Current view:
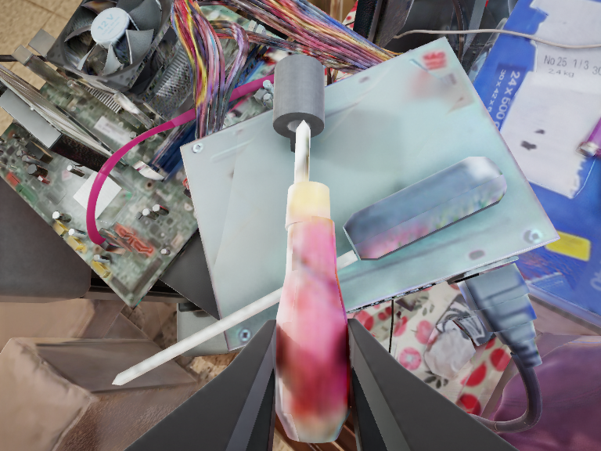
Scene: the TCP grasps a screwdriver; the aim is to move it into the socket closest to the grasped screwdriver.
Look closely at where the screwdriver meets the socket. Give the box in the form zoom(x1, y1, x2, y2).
zoom(240, 60, 390, 210)
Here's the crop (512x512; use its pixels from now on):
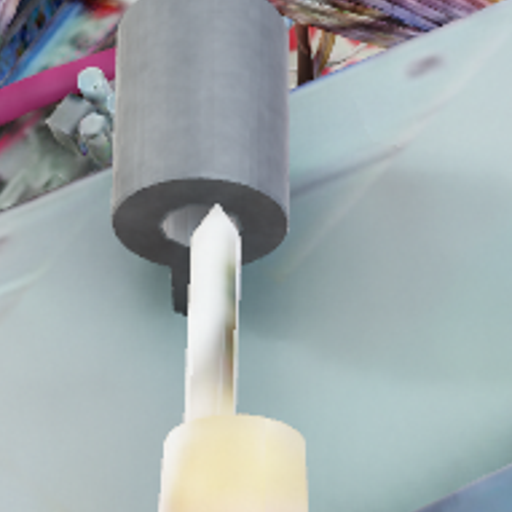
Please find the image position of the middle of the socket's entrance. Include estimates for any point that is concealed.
(200, 227)
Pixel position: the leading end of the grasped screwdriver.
(217, 202)
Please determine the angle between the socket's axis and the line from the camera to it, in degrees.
60
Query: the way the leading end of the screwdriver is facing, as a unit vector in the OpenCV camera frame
[0.03, -0.94, 0.34]
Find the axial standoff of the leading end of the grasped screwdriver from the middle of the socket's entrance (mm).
2.1
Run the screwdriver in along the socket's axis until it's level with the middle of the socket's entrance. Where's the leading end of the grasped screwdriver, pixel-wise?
(217, 186)
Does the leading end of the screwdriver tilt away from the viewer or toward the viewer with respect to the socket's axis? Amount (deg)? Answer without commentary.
6 degrees away
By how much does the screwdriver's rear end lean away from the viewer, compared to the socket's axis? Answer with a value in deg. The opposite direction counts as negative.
-6
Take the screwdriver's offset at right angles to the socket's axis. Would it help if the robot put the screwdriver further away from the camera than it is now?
Yes
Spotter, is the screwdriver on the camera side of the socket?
Yes
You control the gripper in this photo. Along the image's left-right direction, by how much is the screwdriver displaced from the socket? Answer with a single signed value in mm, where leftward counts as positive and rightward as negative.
-2.0 mm
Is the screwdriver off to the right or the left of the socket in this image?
The right
